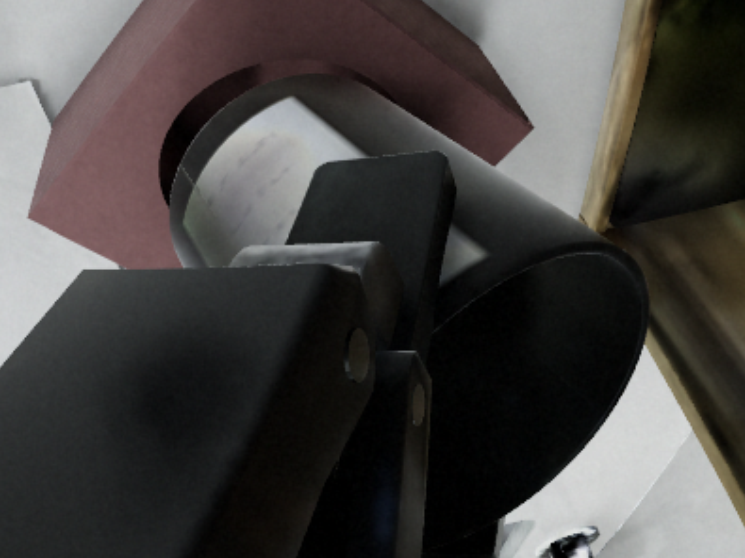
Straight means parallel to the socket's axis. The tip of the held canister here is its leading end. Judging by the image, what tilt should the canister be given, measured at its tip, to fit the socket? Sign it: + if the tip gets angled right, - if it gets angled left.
18°
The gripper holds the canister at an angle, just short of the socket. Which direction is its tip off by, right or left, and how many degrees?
Left, 18 degrees
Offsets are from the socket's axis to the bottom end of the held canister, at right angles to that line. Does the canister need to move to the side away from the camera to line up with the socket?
Yes
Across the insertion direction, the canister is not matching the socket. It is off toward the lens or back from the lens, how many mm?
Toward the lens, 1.2 mm.
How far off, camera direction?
1.2 mm too close to the camera.
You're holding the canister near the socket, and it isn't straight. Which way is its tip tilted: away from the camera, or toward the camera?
away
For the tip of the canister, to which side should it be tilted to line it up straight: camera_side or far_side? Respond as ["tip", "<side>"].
["tip", "camera_side"]
